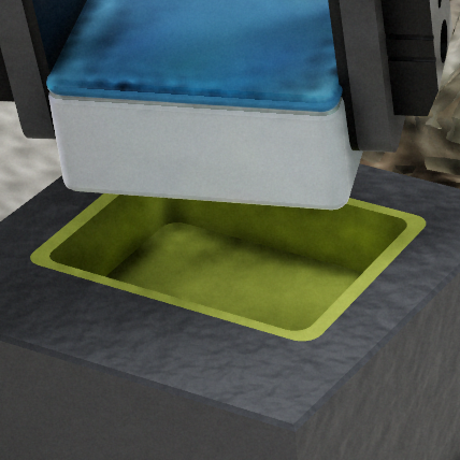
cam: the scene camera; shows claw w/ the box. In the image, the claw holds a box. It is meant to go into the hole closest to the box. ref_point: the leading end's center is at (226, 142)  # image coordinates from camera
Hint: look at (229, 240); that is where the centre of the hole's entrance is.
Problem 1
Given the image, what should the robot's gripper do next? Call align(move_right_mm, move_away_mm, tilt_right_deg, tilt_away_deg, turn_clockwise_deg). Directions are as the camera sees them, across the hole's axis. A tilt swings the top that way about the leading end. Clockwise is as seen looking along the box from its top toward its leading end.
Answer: align(-0.6, -3.4, 2, 5, 17)
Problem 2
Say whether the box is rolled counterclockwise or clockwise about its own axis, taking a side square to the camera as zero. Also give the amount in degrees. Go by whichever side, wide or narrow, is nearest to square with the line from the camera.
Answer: clockwise, 19°
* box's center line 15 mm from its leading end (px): (215, 60)
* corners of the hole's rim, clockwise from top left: (37, 257), (166, 156), (420, 223), (300, 333)
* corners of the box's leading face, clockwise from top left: (117, 76), (391, 92), (344, 214), (54, 193)
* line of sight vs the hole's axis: 59°
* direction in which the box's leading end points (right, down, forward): [0.08, 0.81, 0.58]
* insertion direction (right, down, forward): [0.05, 0.87, 0.50]
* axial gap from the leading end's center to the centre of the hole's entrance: 15.4 mm
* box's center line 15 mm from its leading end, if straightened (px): (219, 55)
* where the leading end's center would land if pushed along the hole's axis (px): (233, 228)
